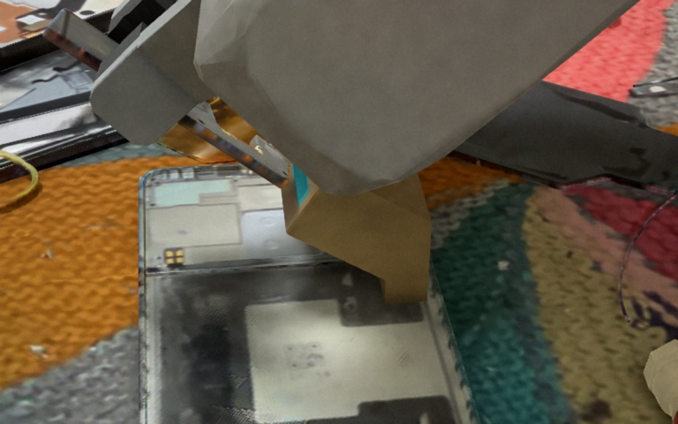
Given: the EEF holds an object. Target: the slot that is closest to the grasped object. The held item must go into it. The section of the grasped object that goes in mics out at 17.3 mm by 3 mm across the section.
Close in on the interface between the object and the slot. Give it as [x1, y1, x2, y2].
[150, 70, 320, 240]
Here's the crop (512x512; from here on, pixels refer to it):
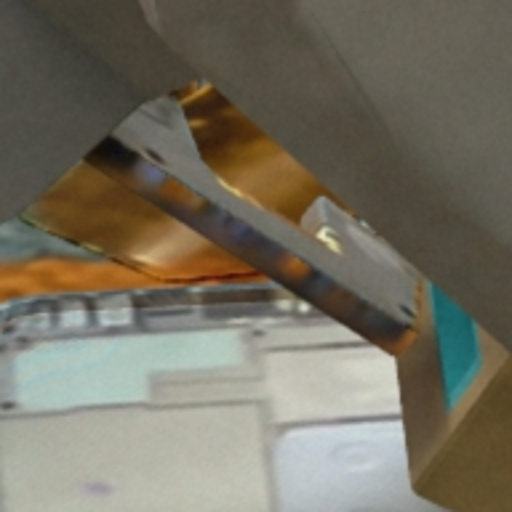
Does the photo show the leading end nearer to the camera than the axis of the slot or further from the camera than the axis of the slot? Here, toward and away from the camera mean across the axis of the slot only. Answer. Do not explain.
Nearer
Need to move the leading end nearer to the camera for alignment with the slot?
No
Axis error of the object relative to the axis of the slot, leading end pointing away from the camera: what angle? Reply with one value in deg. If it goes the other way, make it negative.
-2.8
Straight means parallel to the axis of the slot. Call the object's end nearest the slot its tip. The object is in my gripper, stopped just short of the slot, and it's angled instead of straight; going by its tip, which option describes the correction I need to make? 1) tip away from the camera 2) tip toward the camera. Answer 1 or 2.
1
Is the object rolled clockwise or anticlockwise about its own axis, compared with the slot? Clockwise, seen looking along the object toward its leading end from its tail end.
Anticlockwise
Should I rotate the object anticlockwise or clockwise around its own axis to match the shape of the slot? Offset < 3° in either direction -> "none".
Clockwise
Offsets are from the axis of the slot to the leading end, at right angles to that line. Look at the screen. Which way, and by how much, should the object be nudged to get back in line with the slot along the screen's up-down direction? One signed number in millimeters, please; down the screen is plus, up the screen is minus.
-1 mm
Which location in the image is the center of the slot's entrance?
[453, 314]
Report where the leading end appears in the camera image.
[419, 317]
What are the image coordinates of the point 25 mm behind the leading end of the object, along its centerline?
[161, 148]
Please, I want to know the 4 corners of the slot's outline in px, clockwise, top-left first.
[458, 234], [477, 357], [447, 398], [430, 273]
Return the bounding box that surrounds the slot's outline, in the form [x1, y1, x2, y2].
[430, 234, 477, 398]
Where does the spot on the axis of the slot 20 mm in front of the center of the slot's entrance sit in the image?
[238, 209]
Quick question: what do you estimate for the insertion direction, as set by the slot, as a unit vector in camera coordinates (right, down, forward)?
[0.83, 0.40, 0.38]
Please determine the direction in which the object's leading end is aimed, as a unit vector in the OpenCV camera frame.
[0.79, 0.52, 0.33]
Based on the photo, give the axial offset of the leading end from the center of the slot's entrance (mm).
3 mm
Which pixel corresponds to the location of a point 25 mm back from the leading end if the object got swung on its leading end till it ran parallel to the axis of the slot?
[145, 184]
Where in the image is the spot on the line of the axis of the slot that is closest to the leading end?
[417, 297]
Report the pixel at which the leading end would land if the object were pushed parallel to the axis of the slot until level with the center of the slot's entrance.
[455, 335]
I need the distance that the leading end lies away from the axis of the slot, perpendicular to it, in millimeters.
3 mm
